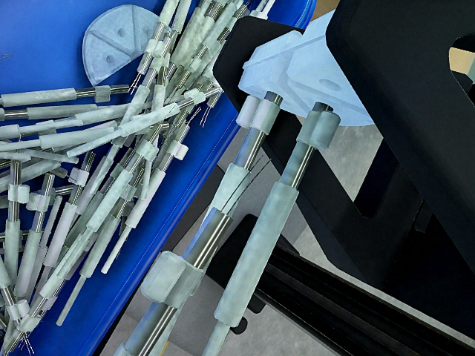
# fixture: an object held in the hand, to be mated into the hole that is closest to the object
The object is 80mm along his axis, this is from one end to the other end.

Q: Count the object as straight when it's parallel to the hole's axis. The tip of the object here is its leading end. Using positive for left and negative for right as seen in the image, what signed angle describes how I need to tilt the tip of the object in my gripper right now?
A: 7°
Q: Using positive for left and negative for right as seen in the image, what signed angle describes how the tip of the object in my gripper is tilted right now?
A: -7°
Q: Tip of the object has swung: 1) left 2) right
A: 2
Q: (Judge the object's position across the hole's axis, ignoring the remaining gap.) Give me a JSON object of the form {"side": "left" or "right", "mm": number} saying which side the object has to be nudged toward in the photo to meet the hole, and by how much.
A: {"side": "right", "mm": 4}
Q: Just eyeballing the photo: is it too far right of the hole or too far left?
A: It's too far left.
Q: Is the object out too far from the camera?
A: No
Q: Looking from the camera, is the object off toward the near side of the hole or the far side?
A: Near side
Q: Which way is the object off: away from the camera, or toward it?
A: toward
